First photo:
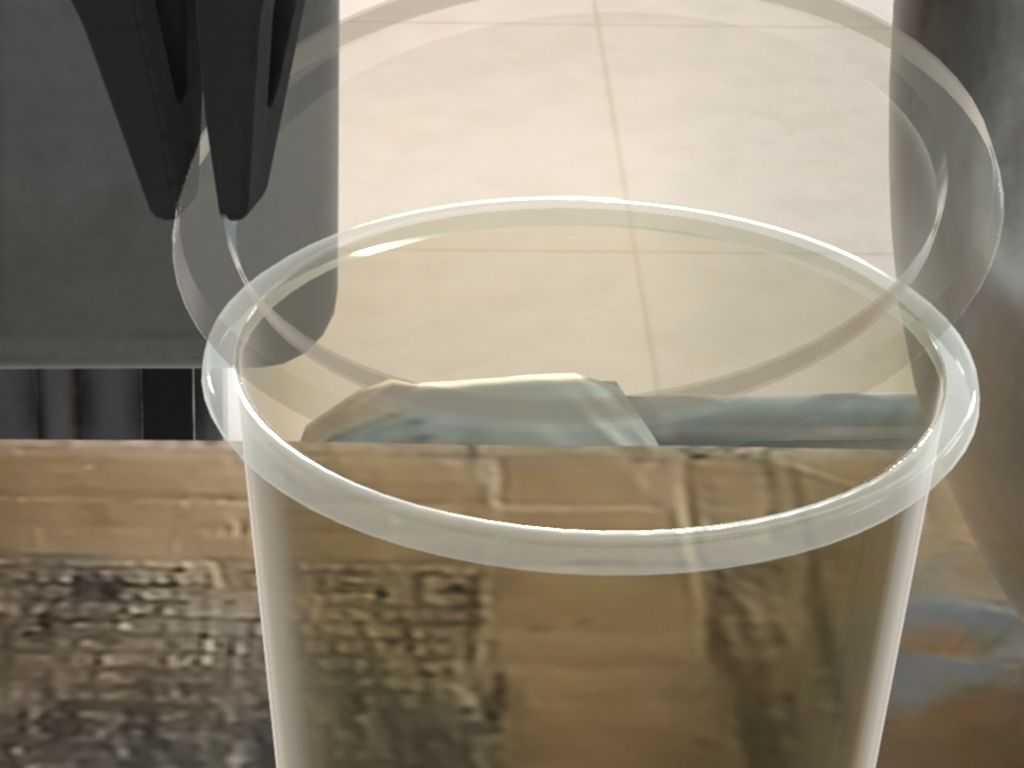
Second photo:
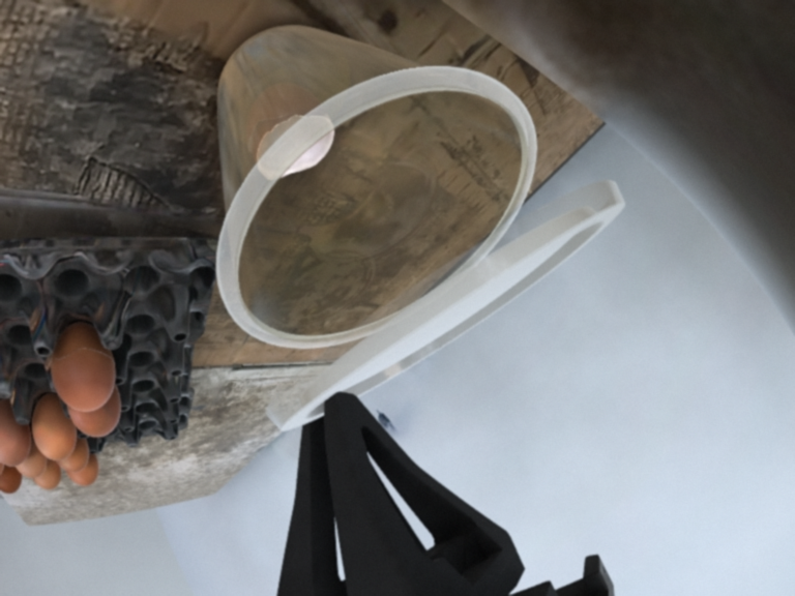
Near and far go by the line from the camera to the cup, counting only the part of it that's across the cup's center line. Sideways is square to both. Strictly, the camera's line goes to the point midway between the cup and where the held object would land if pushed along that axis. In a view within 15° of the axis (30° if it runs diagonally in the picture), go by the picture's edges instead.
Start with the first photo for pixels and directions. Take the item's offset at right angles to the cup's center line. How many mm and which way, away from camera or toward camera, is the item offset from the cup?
4.2 mm toward the camera.
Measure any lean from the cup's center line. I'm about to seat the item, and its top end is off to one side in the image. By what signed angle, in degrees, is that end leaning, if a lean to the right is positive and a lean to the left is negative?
-5°
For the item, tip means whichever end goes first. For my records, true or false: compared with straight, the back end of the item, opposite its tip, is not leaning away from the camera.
True
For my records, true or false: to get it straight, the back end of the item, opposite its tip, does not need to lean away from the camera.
False
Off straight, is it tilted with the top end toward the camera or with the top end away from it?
Top toward
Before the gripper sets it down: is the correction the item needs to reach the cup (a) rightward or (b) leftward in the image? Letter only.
a
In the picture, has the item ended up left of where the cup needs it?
Yes
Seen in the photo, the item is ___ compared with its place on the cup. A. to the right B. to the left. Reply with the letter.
B
